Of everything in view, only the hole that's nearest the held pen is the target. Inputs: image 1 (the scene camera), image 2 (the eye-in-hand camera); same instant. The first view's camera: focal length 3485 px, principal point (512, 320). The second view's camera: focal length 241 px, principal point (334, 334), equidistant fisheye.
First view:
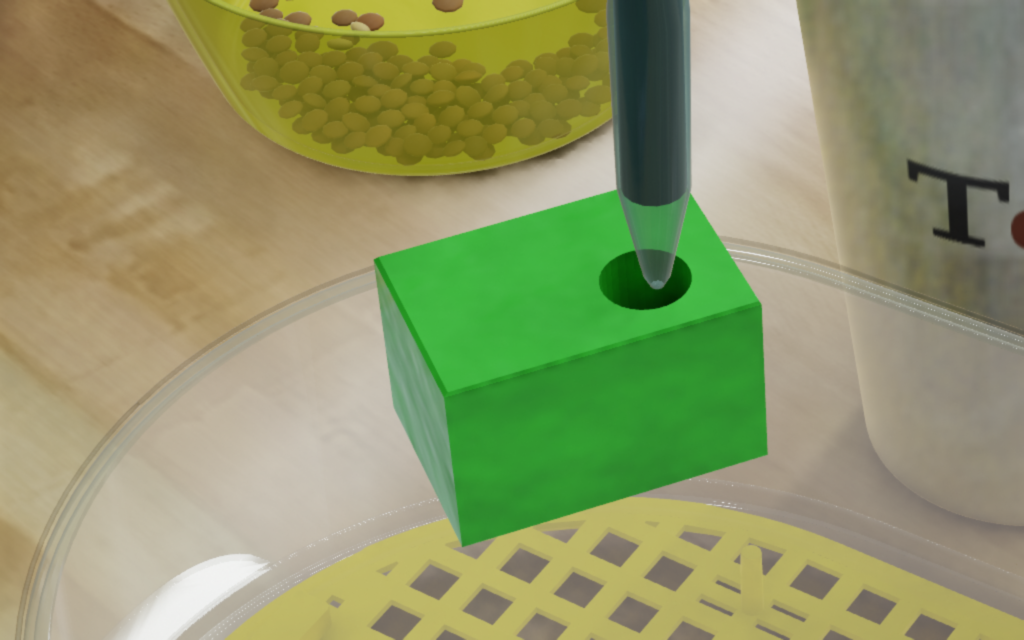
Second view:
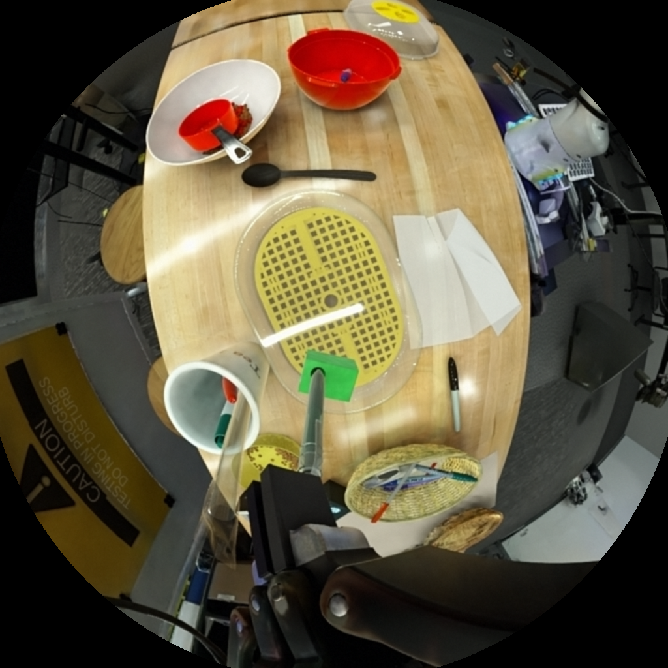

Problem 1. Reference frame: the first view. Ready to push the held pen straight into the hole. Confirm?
No. Move the held pen 1.7 mm to the left and 4.2 mm further from the camera. Then guide it straight in.
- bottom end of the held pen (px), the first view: (657, 284)
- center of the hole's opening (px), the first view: (645, 279)
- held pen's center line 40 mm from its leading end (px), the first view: (649, 58)
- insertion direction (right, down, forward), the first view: [0.08, 0.75, 0.66]
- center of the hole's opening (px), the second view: (317, 374)
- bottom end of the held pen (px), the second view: (318, 370)
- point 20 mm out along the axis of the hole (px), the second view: (317, 383)
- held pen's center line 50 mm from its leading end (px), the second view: (316, 397)
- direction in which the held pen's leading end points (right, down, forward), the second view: [-0.03, -0.22, 0.97]
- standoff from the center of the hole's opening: 2.4 mm
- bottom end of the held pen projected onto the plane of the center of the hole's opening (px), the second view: (318, 369)
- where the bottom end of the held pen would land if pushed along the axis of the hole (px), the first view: (658, 297)
